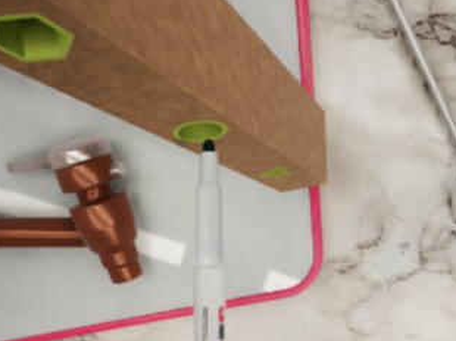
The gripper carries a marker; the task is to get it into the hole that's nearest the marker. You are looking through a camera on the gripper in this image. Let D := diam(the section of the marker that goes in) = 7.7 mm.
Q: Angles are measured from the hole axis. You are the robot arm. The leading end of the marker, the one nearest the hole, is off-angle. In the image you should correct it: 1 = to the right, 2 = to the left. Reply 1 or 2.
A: 2
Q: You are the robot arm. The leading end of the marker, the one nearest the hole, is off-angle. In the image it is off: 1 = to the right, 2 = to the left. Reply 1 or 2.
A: 1
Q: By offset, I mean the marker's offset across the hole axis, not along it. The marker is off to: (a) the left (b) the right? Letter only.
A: b
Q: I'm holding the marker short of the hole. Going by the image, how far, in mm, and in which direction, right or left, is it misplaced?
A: 2.2 mm, right
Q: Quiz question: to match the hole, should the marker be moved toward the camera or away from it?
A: Away from it
